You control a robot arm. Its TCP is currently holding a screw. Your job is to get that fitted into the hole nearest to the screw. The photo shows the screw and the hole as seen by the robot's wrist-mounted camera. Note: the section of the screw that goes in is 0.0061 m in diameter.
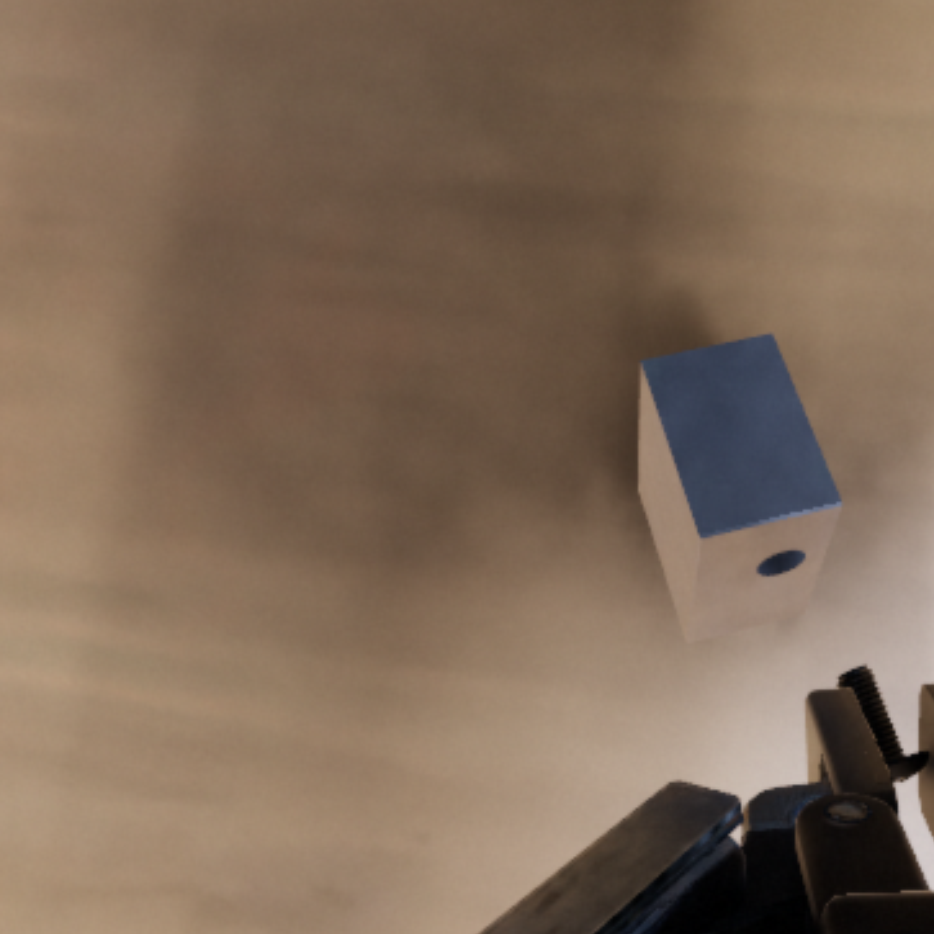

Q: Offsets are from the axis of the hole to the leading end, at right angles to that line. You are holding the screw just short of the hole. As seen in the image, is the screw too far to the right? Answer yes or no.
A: Yes
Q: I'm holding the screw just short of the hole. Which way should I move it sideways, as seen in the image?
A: Left.
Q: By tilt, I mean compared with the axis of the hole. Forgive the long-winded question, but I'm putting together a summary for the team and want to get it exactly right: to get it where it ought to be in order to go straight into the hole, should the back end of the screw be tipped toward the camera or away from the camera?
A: Toward
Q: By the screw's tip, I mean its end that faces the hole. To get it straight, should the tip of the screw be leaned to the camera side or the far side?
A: Lean it 9° to the far side.
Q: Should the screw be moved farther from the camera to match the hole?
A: No
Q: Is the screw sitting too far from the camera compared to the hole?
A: Yes
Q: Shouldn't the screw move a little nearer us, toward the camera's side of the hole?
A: Yes
